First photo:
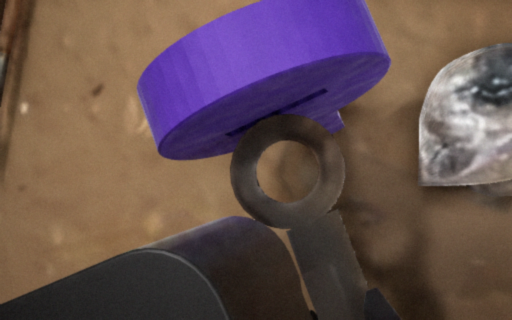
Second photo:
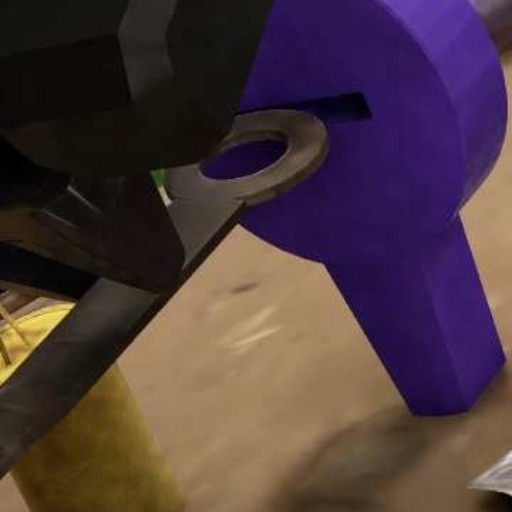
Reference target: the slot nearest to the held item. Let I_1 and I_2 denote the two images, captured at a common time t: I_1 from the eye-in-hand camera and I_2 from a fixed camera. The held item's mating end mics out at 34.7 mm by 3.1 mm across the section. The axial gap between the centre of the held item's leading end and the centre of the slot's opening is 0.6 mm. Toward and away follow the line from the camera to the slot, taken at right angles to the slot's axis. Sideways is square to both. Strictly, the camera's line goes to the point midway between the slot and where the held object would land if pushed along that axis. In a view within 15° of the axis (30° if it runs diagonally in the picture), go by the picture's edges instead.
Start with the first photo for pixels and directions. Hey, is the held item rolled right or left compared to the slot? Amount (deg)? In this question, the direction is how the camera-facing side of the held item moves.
right, 9°
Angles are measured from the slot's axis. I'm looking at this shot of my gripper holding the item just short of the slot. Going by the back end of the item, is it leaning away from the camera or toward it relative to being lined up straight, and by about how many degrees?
Away from the camera, 2°
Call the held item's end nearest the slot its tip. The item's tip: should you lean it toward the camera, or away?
away
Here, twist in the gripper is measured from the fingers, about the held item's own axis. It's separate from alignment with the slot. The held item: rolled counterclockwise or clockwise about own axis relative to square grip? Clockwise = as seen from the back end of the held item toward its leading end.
clockwise
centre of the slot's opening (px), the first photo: (275, 113)
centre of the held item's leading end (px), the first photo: (266, 118)
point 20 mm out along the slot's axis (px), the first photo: (296, 166)
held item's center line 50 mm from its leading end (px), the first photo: (319, 255)
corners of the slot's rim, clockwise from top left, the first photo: (223, 134), (324, 88), (328, 91), (231, 136)
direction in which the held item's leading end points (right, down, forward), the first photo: [-0.35, -0.93, 0.14]
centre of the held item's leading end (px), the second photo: (286, 114)
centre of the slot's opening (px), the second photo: (301, 115)
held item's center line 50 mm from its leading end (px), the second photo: (177, 233)
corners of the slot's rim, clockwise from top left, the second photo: (231, 112), (361, 91), (373, 118), (243, 138)
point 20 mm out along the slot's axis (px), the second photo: (259, 159)
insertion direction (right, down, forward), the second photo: [0.47, -0.52, 0.71]
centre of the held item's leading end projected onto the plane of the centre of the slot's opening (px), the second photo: (287, 113)
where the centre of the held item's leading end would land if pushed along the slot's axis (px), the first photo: (265, 117)
